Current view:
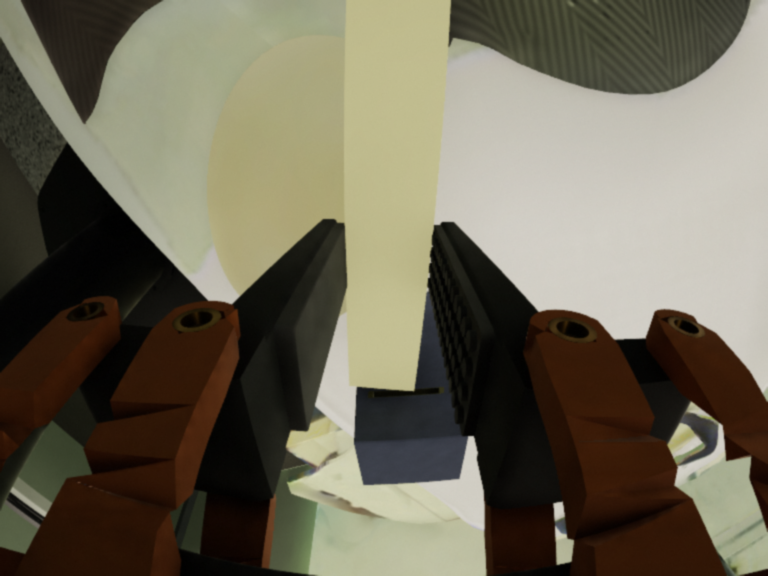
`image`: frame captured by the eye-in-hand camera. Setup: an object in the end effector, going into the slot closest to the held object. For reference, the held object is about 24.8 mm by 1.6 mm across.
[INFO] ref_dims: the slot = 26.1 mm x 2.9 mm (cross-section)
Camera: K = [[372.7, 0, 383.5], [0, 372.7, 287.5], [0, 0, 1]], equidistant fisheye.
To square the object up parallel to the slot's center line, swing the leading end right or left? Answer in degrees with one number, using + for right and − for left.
5
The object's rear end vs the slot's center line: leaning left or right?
Right
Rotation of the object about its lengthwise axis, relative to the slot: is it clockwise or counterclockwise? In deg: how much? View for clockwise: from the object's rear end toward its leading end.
Clockwise, 6 deg
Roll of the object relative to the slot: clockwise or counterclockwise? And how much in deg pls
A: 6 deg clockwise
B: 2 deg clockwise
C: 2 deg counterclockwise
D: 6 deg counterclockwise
A
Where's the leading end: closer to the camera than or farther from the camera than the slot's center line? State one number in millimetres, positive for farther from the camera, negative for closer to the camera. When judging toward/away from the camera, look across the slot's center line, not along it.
-1
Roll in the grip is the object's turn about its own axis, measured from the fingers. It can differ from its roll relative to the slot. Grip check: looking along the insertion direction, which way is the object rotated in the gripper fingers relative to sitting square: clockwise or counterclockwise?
Clockwise
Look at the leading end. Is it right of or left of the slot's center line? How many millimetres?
Left, 9 mm
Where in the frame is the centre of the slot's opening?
(406, 392)
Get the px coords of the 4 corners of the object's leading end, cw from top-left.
(349, 383), (414, 388), (413, 391), (349, 386)
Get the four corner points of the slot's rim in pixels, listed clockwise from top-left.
(373, 391), (438, 387), (439, 393), (373, 397)
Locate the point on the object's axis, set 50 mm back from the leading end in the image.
(386, 275)
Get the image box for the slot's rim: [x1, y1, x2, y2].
[373, 387, 439, 397]
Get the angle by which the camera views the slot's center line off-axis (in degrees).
41 deg
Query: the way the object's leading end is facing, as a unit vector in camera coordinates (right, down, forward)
[-0.03, 0.84, 0.54]
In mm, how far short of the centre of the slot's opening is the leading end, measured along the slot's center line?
5 mm
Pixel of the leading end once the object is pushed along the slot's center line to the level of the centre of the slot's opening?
(382, 396)
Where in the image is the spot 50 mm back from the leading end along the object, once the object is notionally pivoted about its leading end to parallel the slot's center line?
(371, 275)
